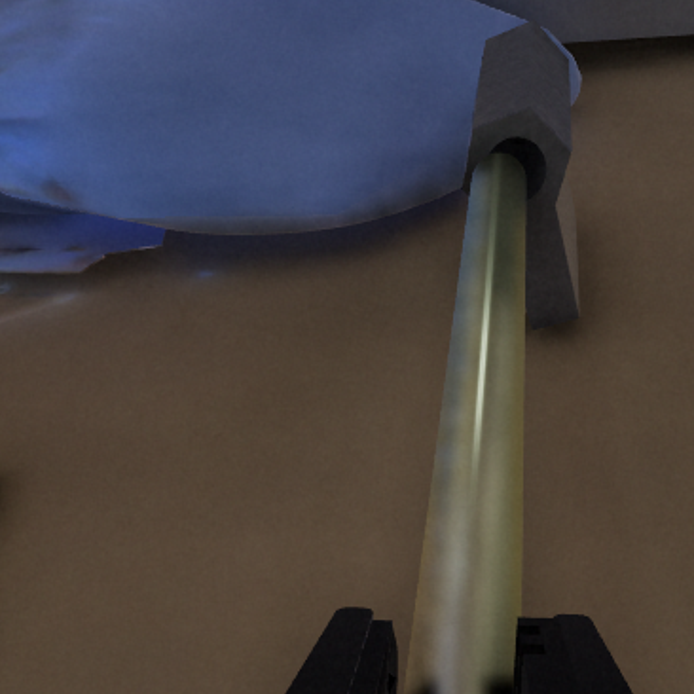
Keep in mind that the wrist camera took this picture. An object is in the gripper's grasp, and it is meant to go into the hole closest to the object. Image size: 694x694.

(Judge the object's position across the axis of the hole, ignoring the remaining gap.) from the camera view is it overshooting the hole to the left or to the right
to the left
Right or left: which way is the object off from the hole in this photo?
It's off to the left.
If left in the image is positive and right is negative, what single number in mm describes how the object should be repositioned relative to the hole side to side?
-4 mm
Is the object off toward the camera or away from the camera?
away from the camera
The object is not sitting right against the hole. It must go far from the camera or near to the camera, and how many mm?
Near to the camera, by 2 mm.
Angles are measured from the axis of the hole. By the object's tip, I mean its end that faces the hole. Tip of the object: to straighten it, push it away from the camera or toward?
Toward
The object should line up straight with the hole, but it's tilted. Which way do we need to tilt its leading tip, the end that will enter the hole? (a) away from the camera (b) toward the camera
b
